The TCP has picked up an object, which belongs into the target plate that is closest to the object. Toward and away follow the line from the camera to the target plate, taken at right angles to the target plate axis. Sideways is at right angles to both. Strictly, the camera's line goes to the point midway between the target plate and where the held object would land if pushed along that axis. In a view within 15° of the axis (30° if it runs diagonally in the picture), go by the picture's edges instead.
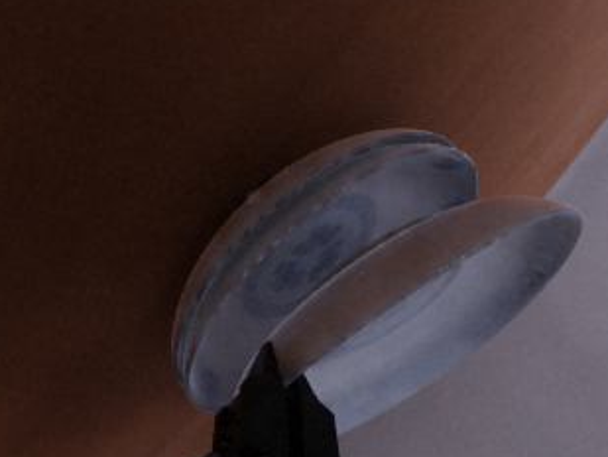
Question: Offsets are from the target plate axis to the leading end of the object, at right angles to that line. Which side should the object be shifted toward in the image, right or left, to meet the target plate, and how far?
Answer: Left, 14 mm
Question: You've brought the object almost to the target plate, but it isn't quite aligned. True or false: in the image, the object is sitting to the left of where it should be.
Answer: False
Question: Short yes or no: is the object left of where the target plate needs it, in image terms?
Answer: No
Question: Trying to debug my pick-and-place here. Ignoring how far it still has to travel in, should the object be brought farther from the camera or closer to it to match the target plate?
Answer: Farther
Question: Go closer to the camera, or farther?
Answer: Farther.
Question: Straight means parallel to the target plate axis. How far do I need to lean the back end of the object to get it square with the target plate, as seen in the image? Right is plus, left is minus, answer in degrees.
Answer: 8°
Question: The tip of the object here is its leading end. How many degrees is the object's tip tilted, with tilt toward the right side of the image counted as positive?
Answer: 8°
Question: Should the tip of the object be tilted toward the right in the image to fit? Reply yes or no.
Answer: no
